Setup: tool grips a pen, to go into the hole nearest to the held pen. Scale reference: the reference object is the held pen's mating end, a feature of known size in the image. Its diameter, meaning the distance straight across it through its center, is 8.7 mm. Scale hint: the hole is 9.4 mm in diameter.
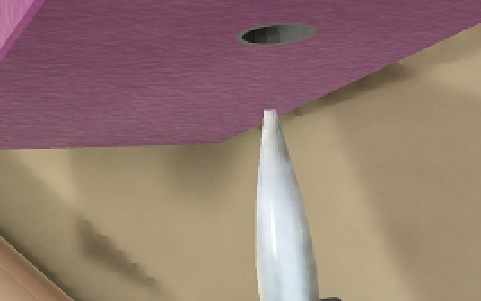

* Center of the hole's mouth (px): (276, 34)
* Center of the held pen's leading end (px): (270, 110)
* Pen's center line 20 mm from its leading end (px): (284, 248)
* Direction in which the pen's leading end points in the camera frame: [-0.08, -0.96, -0.28]
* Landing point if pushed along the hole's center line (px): (262, 39)

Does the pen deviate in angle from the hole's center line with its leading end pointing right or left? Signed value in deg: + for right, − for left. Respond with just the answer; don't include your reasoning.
1

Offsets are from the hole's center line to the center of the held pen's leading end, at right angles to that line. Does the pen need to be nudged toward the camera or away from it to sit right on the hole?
Toward it

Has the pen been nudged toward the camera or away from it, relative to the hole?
Away from it

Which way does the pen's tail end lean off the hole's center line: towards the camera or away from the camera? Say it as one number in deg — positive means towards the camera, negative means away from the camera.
-16
